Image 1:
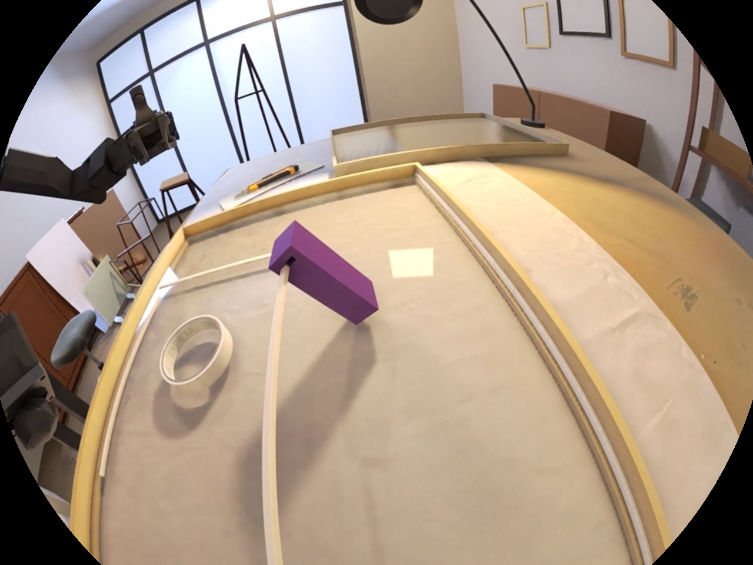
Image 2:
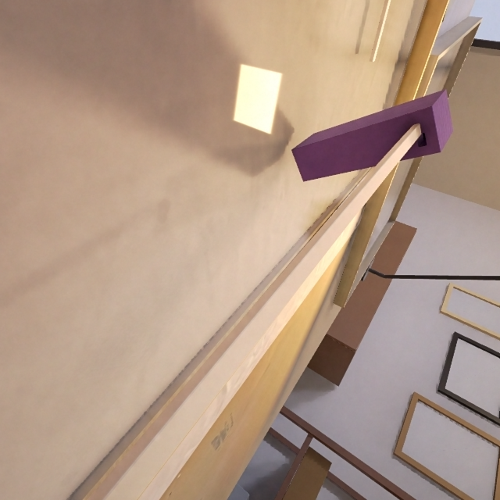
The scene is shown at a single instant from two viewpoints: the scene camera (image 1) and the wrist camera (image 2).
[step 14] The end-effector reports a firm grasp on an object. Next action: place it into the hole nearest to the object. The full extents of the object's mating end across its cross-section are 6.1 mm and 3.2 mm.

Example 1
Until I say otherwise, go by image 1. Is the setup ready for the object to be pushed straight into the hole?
Not yet. Shift the object 0.003 m to the right and 0.006 m nearer to the camera. Then guide it straight in.
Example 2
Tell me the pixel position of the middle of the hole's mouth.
(290, 261)
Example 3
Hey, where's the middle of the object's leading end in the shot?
(285, 268)
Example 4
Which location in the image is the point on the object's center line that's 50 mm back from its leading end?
(277, 327)
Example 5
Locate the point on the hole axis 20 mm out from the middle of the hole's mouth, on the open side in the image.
(288, 280)
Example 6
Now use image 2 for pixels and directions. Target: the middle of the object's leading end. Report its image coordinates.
(417, 129)
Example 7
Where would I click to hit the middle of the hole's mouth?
(421, 140)
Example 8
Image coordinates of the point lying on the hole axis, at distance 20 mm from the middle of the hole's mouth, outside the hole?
(411, 153)
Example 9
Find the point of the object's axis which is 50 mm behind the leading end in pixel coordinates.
(388, 165)
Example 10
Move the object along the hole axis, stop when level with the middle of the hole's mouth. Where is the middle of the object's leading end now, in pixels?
(417, 128)
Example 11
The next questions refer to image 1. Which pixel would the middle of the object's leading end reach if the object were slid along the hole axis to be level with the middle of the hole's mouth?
(285, 267)
